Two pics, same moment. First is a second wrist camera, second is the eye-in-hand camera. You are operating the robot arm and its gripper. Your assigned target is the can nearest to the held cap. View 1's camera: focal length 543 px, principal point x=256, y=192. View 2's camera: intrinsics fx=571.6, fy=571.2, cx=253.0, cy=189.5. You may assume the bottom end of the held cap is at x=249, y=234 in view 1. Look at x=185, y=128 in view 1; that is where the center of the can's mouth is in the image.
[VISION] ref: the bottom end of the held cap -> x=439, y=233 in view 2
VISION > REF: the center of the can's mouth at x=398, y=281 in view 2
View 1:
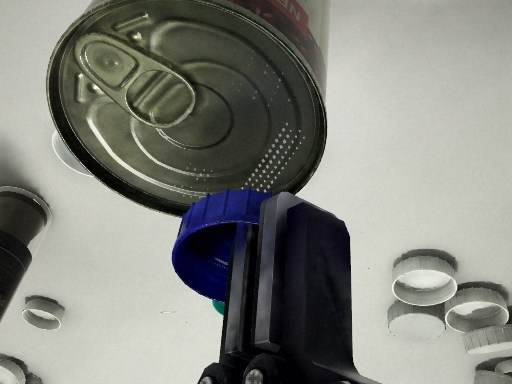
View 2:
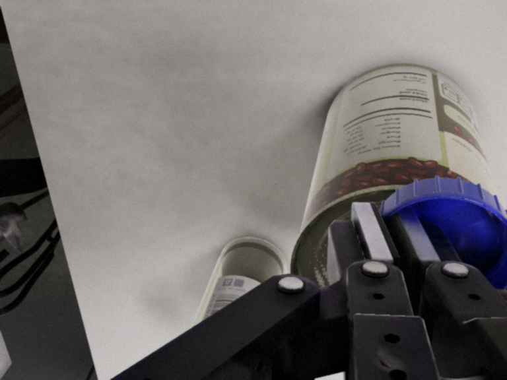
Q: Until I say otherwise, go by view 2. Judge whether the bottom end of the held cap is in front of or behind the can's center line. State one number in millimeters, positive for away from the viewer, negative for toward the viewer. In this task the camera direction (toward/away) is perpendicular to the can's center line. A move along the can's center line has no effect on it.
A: -29.7
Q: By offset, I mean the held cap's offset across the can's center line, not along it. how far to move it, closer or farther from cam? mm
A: farther, 29.7 mm
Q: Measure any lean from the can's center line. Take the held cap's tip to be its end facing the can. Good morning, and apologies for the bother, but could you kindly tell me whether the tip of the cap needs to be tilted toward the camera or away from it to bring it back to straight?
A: Toward
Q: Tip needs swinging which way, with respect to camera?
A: Toward the camera.
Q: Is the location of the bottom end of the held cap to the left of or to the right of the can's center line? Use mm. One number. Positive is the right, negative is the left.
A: 12.8
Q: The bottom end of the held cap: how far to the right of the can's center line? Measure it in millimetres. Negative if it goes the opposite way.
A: 12.8
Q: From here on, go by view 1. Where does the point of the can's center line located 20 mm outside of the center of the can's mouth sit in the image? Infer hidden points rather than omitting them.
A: x=167, y=180
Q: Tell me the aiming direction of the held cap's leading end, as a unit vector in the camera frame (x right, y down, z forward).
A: [0.09, -0.73, 0.68]
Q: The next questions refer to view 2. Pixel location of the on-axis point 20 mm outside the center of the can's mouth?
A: x=398, y=324
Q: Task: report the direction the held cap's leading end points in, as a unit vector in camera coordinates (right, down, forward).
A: [0.22, -0.51, 0.83]
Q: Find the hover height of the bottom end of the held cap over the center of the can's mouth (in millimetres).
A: 12.4 mm
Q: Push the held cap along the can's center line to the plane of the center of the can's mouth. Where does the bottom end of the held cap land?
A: x=436, y=208
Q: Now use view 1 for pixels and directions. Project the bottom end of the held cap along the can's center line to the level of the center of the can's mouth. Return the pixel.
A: x=254, y=202
